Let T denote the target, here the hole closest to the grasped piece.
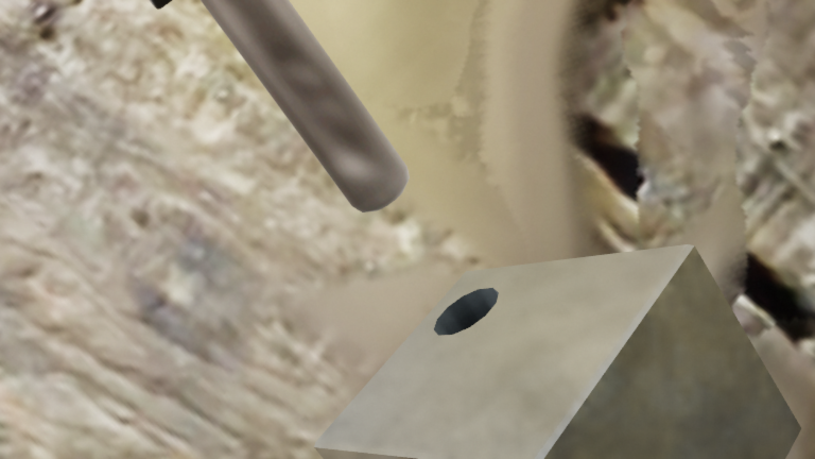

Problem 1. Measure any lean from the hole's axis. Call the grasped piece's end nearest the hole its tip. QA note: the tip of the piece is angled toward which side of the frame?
Right
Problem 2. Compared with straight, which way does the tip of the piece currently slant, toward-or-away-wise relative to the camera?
Toward the camera
